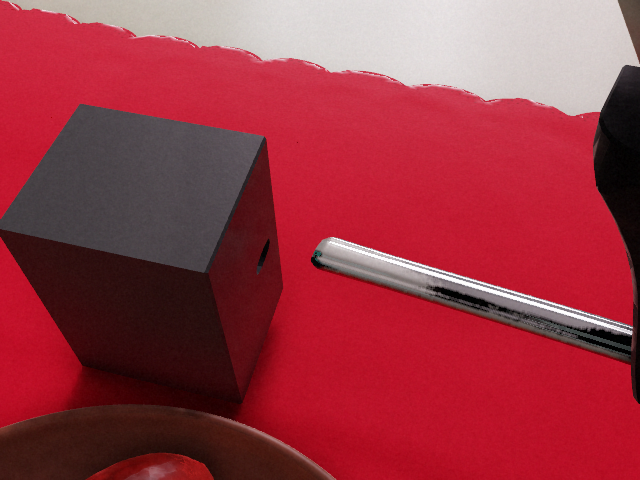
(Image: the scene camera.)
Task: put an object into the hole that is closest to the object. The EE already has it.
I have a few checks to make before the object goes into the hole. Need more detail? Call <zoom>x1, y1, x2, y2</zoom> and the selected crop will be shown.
<zoom>210, 110, 480, 380</zoom>
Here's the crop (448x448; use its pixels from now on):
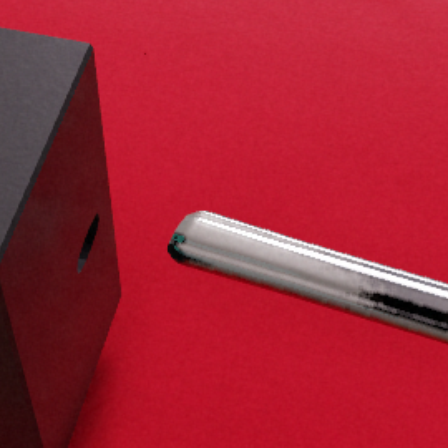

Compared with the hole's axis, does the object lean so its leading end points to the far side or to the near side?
Far side

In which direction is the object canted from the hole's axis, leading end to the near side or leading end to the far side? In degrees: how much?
15 deg to the far side

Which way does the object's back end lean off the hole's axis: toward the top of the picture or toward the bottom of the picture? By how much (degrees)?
6 deg down

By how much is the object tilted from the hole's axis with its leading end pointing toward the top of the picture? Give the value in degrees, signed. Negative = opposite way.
6

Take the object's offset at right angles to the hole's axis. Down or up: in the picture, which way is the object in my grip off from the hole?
up

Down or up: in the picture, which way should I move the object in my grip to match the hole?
down

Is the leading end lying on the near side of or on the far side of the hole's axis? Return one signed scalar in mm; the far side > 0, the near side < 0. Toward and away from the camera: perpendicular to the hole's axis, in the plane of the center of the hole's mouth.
-4

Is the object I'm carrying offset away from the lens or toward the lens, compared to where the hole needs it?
It's offset toward the lens.

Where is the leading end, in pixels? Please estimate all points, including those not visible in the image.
x=179, y=232

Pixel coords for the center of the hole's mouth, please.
x=88, y=242

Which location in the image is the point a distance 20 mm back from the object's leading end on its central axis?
x=293, y=268

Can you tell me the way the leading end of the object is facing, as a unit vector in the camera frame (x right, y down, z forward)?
[-0.87, -0.27, 0.42]

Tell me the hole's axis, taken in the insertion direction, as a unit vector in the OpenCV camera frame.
[-0.97, -0.19, 0.17]

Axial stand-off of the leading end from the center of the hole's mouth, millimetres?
15 mm

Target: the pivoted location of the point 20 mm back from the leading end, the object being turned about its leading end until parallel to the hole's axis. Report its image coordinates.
x=302, y=257

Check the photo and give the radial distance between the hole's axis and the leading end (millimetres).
6
